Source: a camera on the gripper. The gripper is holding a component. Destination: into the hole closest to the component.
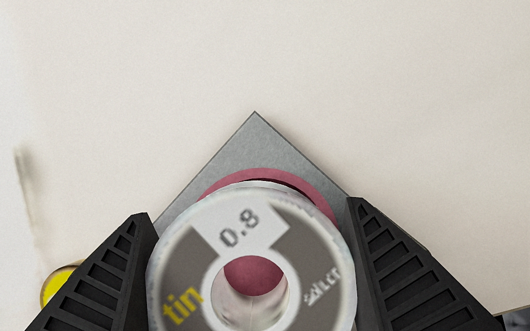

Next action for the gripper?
Tilt the component's back end 4 deg left, pivoting on its leading end. Then push it straight in.
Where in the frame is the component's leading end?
(254, 264)
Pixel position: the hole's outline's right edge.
(331, 248)
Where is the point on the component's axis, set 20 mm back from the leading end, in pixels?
(253, 282)
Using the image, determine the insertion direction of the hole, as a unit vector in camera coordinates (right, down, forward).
[0.05, 0.02, 1.00]
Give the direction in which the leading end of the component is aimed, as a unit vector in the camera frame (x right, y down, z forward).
[-0.01, -0.01, 1.00]
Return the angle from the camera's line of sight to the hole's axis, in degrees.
11 deg
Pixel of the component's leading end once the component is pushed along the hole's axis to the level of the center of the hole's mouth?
(259, 248)
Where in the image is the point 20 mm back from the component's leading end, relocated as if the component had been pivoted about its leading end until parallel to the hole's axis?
(248, 280)
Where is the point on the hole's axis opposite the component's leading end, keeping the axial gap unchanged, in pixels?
(254, 264)
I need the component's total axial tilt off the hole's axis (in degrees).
4 deg
